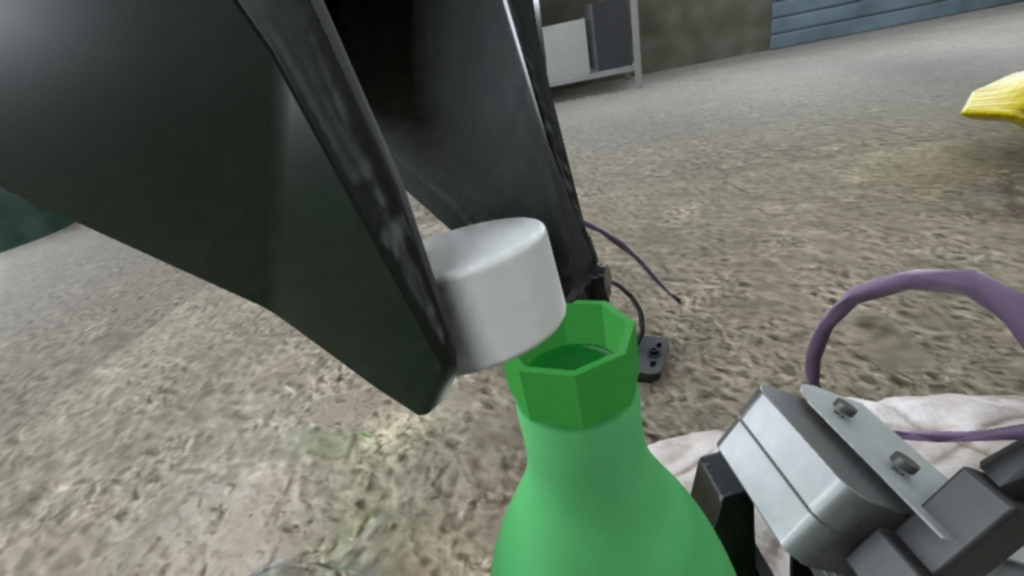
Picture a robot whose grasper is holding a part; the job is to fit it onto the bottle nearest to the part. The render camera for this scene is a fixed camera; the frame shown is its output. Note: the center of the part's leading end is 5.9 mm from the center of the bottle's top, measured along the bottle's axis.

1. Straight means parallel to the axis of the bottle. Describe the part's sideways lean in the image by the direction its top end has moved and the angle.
Left, 4°

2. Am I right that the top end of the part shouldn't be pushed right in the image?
No

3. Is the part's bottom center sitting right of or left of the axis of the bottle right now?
left

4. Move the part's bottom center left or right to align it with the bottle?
right

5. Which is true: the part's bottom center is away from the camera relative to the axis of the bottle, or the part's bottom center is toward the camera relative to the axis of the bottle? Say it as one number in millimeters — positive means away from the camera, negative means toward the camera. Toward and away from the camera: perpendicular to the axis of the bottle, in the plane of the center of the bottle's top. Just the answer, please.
-2

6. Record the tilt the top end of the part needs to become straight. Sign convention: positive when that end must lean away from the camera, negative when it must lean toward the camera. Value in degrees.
-8°

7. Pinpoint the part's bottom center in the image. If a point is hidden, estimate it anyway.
(480, 329)

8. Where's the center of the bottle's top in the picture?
(566, 332)

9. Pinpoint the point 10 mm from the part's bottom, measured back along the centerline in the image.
(463, 276)

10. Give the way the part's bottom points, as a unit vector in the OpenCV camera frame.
[0.27, 0.90, 0.33]

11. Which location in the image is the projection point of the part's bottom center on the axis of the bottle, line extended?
(561, 305)

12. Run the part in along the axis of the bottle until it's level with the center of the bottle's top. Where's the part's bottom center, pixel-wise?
(488, 357)

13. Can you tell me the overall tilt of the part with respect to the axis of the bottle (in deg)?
9°
